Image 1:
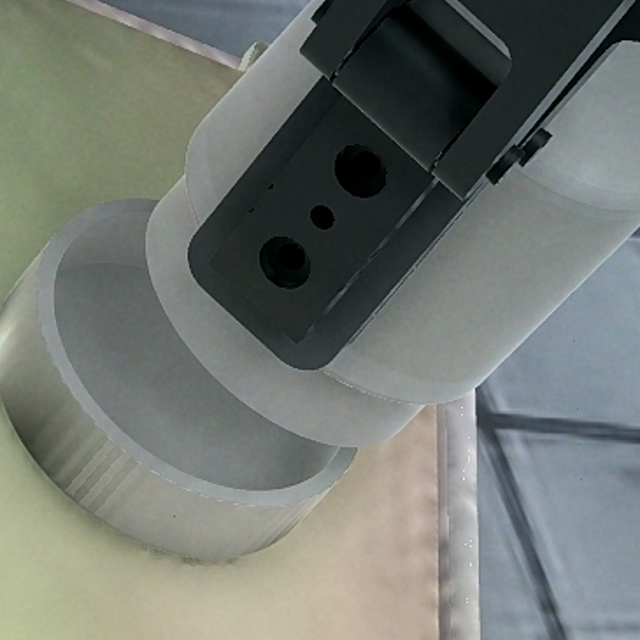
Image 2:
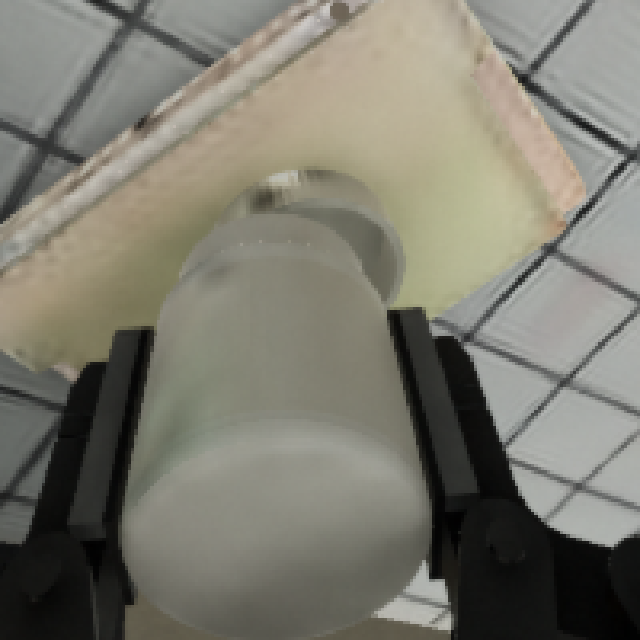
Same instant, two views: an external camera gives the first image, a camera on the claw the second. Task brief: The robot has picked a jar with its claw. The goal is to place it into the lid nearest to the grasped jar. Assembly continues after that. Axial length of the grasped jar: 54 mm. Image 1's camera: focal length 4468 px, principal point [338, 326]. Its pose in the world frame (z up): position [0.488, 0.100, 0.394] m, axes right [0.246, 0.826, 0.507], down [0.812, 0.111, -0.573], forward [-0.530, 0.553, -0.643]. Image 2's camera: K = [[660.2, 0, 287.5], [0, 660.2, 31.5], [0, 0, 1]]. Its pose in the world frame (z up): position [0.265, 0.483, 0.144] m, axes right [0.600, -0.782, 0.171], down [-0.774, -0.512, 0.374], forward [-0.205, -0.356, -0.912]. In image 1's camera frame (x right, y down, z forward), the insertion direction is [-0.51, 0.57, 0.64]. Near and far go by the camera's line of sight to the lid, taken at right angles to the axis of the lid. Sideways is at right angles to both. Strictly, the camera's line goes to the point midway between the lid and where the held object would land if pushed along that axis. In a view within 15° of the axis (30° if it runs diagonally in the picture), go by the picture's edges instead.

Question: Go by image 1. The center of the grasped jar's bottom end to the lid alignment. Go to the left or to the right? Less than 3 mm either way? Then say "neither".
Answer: Left
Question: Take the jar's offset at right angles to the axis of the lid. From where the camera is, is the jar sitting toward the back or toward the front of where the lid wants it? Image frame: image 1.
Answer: back
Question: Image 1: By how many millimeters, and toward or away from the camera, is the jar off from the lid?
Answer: 9 mm away from the camera.
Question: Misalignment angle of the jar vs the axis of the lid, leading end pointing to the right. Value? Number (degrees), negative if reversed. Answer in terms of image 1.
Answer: -2.4
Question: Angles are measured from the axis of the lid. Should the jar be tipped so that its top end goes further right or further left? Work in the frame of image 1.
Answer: left
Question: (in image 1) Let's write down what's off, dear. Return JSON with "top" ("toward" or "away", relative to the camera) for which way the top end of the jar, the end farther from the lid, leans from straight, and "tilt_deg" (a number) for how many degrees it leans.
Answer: {"top": "away", "tilt_deg": 7.3}
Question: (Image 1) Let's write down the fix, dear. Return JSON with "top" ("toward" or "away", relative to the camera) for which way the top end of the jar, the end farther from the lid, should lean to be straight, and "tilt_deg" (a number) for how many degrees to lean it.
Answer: {"top": "toward", "tilt_deg": 7.3}
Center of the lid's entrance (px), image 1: [204, 348]
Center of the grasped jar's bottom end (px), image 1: [282, 313]
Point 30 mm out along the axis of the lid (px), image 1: [325, 206]
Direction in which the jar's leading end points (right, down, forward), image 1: [-0.59, 0.60, 0.54]
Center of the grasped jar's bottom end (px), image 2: [271, 290]
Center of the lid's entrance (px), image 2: [310, 281]
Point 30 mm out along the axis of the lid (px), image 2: [341, 392]
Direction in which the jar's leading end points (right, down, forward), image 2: [-0.04, -0.35, 0.93]
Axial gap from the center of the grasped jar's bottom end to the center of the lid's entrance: 5 mm
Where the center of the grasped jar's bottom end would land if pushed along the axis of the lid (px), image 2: [268, 275]
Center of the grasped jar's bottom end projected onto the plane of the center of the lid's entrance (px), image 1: [263, 335]
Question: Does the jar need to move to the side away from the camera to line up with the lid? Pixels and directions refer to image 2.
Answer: Yes
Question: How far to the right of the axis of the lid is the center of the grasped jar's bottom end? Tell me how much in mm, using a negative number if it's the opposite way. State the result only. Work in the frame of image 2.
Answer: -9
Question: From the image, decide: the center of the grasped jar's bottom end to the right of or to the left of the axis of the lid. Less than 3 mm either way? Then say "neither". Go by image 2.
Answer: Left
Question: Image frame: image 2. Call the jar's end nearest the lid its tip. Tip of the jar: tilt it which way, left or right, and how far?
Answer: 7.2° to the left
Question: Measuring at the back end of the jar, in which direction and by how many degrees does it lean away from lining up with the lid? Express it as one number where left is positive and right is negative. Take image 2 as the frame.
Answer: +7.2°
